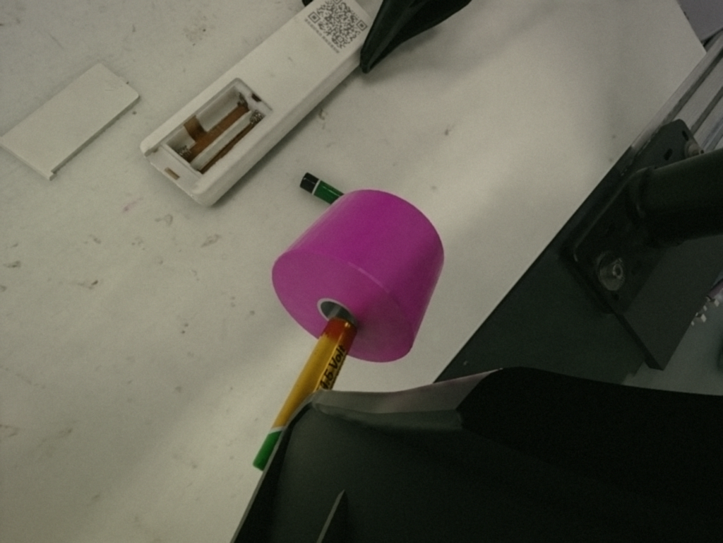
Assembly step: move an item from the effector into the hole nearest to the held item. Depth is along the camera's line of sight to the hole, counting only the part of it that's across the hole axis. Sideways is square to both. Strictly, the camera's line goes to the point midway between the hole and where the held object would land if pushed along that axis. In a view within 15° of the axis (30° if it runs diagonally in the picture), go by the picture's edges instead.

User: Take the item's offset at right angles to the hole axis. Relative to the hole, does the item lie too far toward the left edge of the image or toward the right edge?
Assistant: It lies too far toward the right edge.

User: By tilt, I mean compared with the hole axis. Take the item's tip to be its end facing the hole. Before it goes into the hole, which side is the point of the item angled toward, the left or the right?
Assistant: It's angled toward the left.

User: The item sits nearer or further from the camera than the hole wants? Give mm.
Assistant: Further, 2 mm.

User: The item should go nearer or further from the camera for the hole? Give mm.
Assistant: Nearer, 2 mm.

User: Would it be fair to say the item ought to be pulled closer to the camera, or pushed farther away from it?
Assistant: pulled
